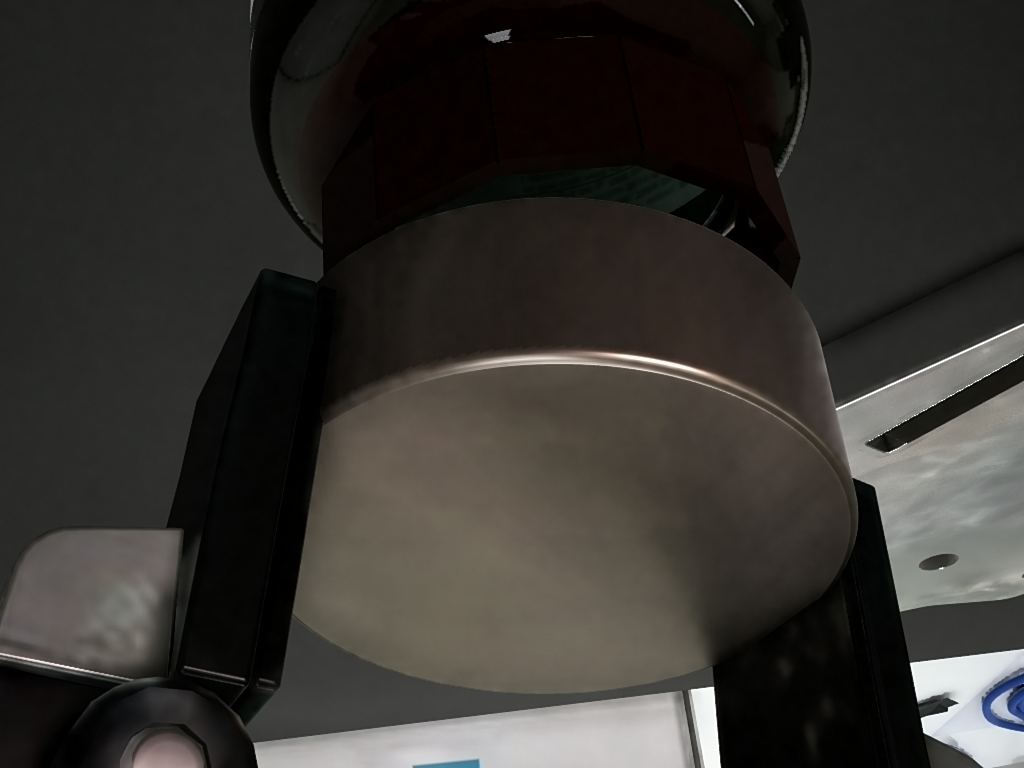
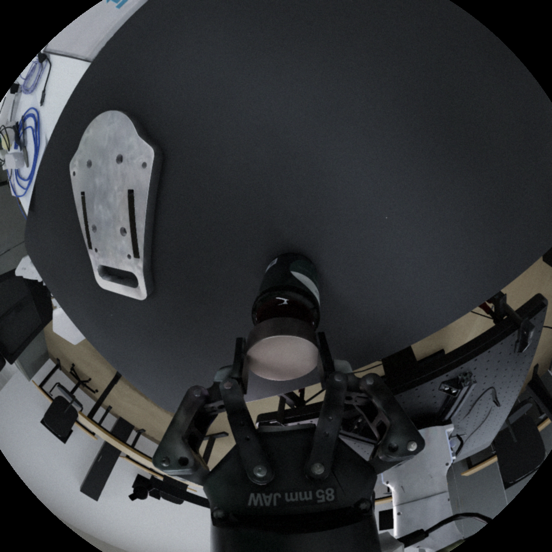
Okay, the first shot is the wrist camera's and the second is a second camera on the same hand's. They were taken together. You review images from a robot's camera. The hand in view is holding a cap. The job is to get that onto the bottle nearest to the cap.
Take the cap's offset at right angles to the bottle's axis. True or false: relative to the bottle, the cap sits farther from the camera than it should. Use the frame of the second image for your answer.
False
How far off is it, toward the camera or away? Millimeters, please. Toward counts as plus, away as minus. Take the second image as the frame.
+4 mm
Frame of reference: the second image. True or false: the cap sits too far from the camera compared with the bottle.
False
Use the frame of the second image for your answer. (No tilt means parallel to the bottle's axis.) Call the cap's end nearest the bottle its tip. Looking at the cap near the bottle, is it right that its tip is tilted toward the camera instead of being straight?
Yes
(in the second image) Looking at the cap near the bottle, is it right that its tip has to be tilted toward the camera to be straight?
No
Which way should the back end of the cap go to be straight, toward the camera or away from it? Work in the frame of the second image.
Toward the camera, by 3°.
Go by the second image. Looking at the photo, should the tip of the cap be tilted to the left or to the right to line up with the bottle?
To the right.
